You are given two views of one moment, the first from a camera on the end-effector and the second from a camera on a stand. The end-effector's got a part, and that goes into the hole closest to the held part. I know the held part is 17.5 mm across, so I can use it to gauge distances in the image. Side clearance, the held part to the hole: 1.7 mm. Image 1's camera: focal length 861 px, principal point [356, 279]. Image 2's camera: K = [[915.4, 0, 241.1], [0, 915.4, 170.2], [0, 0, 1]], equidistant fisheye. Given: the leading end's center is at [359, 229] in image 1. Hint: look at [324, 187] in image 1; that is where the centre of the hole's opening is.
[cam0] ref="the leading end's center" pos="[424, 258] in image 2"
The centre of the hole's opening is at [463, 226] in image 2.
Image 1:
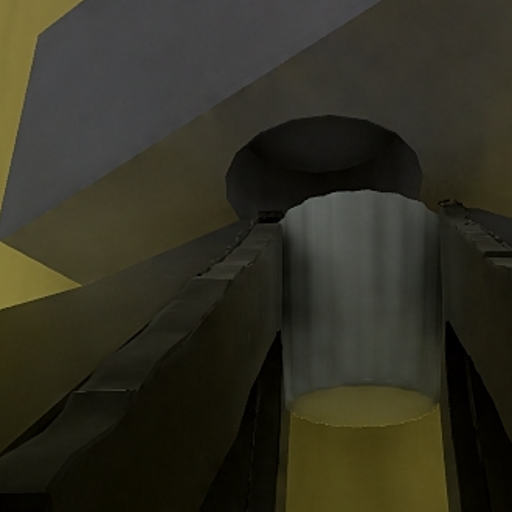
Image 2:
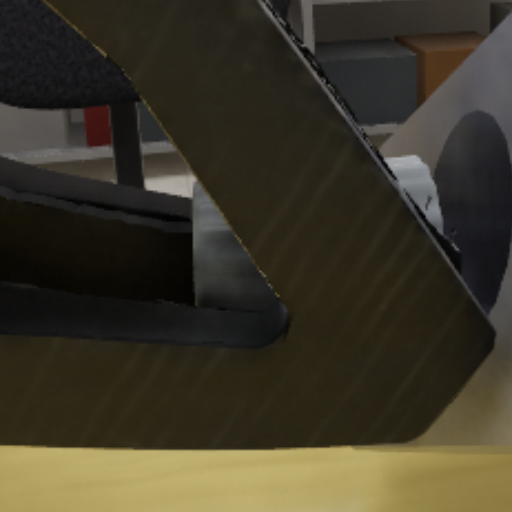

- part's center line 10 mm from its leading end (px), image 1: [360, 318]
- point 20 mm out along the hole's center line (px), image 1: [335, 351]
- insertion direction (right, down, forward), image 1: [-0.07, -0.82, 0.57]
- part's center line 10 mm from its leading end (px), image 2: [306, 264]
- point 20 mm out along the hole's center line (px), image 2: [240, 202]
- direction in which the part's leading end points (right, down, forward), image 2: [1.00, -0.04, 0.03]
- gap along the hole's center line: 4.3 mm
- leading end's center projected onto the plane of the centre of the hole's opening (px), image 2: [470, 263]
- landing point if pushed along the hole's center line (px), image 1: [356, 198]
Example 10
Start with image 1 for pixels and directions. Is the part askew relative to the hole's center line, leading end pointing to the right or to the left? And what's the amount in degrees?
3.8 deg right
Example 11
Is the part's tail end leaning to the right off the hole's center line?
no
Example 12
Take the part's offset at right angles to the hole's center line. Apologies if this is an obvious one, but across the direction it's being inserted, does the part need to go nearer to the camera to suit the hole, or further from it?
nearer
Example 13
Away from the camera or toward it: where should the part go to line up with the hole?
Toward it
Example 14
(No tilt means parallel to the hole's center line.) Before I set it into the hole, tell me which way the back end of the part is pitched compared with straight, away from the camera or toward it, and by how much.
Away from the camera by 10.0°
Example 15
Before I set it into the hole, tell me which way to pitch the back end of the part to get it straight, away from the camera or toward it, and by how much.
Toward the camera by 10.0°
